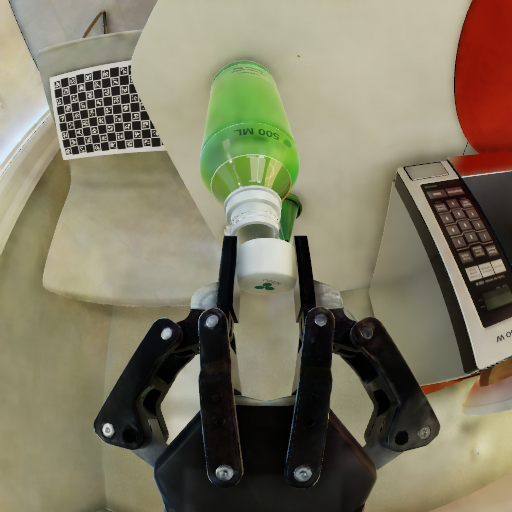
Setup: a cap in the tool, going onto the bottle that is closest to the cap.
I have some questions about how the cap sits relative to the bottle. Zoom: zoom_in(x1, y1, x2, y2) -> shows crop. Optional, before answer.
zoom_in(220, 190, 350, 320)
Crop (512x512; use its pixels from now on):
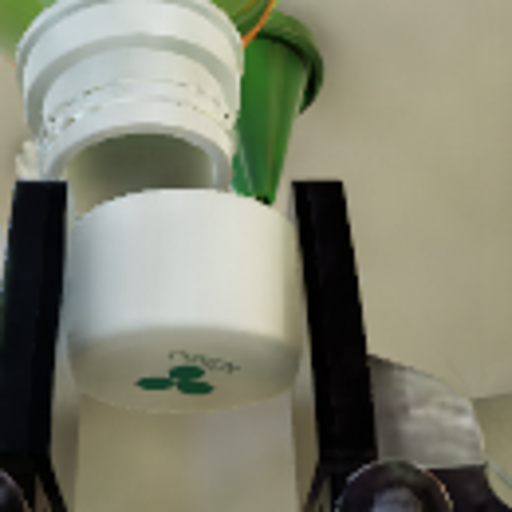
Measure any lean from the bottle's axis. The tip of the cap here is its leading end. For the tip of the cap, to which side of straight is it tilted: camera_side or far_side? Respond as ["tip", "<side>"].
["tip", "camera_side"]
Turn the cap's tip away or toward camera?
away
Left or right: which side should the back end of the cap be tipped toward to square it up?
Right
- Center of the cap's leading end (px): (183, 246)
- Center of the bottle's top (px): (138, 183)
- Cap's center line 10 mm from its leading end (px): (183, 319)
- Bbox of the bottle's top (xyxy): [44, 123, 232, 236]
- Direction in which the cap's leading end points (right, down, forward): [0.02, -0.88, 0.47]
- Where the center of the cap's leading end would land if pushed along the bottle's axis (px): (176, 182)
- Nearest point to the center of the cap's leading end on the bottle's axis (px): (144, 248)
